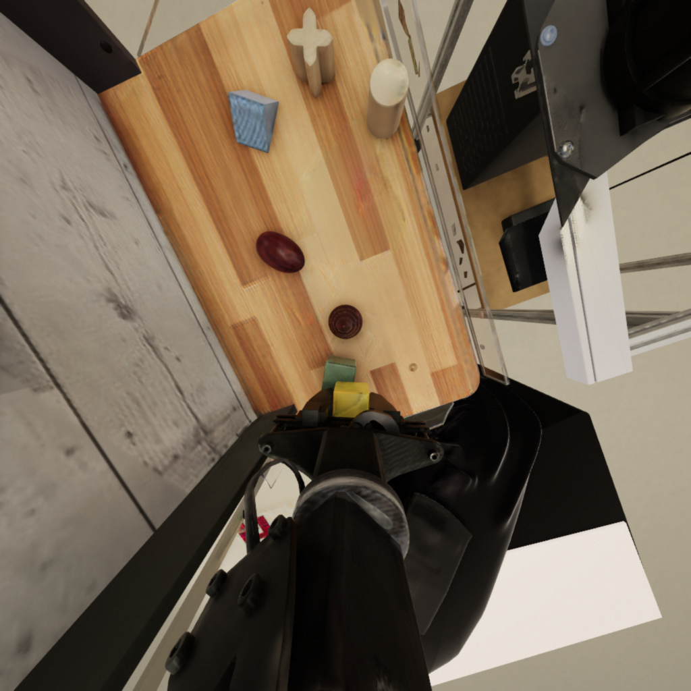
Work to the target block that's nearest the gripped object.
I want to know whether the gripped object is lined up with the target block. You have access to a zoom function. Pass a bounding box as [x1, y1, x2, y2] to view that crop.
[290, 340, 400, 450]
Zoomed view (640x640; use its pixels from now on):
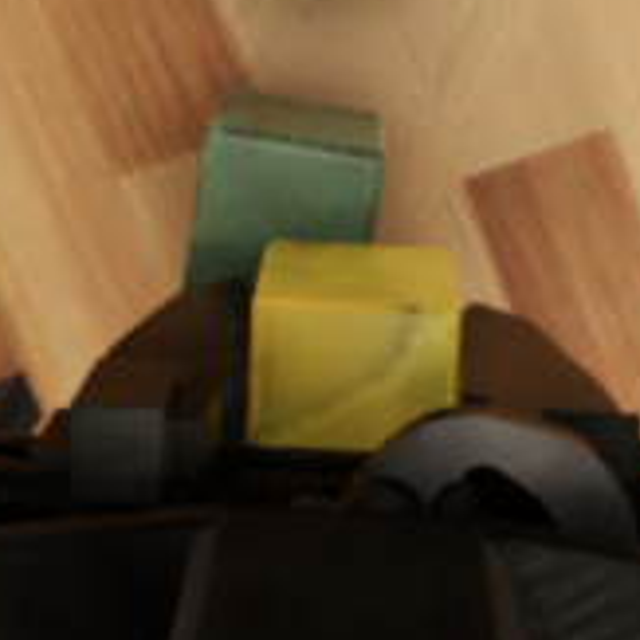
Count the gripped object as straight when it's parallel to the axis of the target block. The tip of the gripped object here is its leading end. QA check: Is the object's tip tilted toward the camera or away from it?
The tip is tilted 4° away from the camera.
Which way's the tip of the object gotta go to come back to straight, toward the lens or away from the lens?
Toward
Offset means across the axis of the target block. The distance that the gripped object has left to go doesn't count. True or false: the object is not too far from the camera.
True
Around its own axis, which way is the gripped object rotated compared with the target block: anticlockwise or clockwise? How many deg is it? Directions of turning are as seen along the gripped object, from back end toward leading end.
Anticlockwise, 7°
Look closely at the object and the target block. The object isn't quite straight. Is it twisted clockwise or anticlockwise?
anticlockwise
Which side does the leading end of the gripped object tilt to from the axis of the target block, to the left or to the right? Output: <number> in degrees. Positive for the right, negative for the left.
1
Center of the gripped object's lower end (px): [356, 332]
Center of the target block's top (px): [267, 319]
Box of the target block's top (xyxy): [153, 124, 389, 502]
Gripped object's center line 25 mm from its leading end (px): [355, 397]
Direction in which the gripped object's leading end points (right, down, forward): [0.03, -0.11, 0.99]
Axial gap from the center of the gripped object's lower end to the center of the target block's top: 4.8 mm
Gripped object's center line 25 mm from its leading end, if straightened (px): [356, 411]
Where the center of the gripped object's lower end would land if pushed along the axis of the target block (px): [356, 319]
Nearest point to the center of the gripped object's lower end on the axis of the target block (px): [265, 332]
